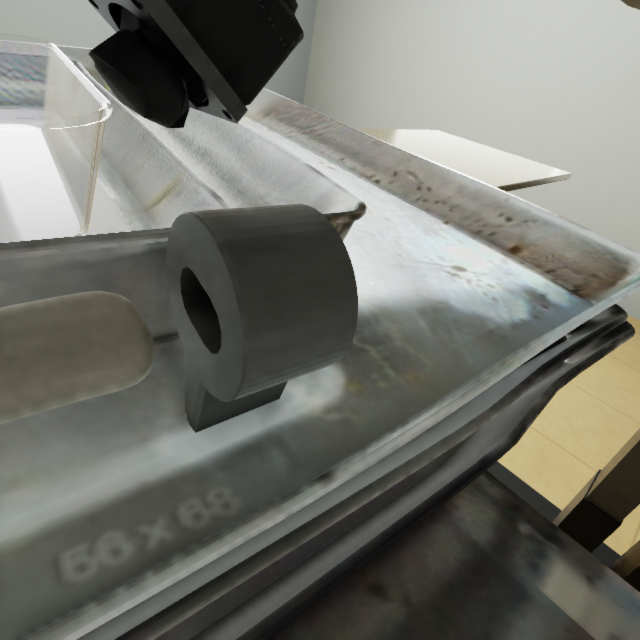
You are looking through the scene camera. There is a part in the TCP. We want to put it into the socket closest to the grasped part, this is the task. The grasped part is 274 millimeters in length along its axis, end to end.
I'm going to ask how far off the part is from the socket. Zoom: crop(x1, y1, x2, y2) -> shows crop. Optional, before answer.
crop(0, 180, 340, 520)
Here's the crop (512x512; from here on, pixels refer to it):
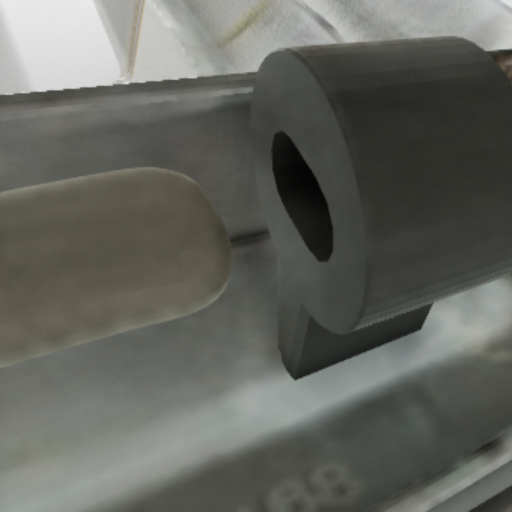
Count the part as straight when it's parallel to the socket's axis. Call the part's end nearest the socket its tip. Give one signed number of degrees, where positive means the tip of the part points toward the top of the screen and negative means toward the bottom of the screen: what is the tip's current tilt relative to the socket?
2
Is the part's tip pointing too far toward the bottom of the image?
No
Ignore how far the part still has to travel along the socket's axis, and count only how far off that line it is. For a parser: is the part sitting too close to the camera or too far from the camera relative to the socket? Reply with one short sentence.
It is too close to the camera.
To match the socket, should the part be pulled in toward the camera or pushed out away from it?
Pushed out
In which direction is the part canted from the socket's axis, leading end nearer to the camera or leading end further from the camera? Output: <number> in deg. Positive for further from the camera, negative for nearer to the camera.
+1
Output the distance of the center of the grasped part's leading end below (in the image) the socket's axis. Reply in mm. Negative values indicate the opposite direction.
+2
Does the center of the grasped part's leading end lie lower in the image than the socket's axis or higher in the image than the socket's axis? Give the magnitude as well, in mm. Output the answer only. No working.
2 mm lower
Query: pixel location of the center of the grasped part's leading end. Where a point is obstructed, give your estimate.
(217, 226)
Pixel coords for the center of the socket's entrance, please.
(300, 196)
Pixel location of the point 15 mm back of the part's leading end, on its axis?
(111, 253)
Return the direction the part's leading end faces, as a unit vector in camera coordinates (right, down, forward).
[0.78, -0.25, 0.58]
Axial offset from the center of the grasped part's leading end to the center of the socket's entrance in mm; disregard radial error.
15 mm
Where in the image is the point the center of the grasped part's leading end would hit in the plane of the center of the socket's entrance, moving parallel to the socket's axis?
(306, 206)
